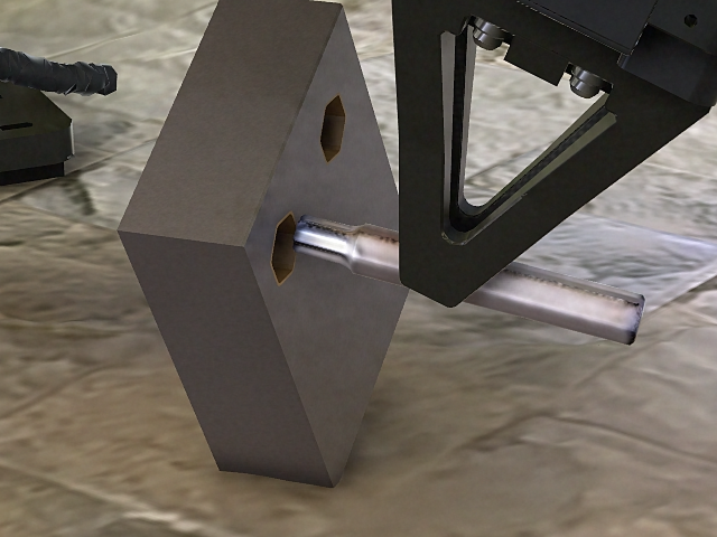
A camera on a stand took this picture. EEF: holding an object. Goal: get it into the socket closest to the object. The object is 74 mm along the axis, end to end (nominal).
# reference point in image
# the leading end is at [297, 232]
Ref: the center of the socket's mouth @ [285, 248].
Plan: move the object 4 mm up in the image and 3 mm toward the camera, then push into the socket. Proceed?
Not yet. That move goes the wrong way. Swing the object's tail end 7° up in the image and 12° toward the camera, pivoting on its leading end. Shift the object 4 mm down in the image and 3 mm toward the camera. Then guide it straight in.
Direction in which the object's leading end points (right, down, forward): [-0.96, -0.25, 0.14]
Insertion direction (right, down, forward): [-0.93, -0.12, 0.33]
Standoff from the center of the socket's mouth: 1 mm
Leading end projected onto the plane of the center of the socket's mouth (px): [292, 231]
